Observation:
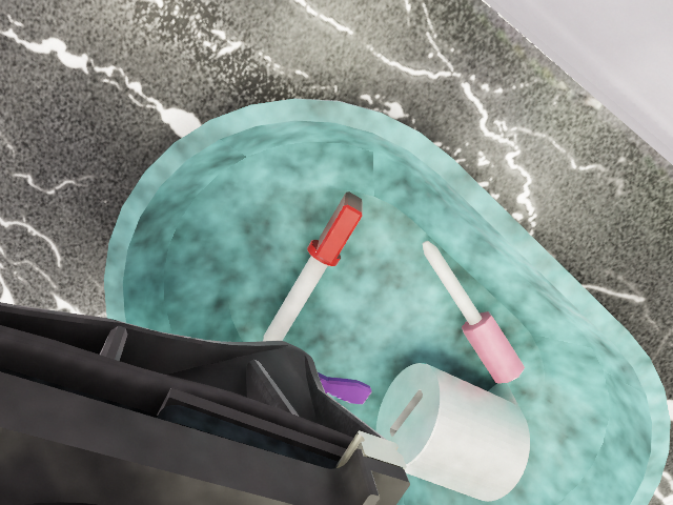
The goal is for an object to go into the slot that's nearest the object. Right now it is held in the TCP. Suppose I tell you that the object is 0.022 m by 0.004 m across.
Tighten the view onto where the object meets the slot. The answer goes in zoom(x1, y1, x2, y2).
zoom(300, 375, 430, 505)
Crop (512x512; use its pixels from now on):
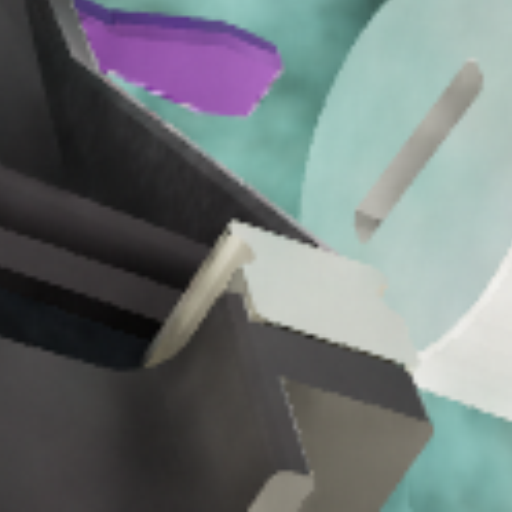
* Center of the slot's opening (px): (417, 151)
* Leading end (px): (224, 142)
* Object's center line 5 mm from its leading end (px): (181, 123)
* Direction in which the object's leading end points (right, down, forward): [0.83, 0.46, 0.31]
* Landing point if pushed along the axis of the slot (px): (412, 216)

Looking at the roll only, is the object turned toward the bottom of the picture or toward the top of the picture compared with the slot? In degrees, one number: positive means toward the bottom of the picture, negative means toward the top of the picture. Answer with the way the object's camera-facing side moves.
-3

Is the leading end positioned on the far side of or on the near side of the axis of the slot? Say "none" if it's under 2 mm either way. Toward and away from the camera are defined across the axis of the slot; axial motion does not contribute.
Near side

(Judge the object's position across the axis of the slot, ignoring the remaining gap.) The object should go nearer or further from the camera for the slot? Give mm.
Further, 3 mm.

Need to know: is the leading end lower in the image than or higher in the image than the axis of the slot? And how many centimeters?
Lower, 0.6 cm

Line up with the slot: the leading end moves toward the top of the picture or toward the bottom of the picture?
Up

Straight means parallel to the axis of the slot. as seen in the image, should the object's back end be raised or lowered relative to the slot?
it should be lowered.

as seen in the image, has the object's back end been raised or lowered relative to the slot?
it's been raised.
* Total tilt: 2 degrees
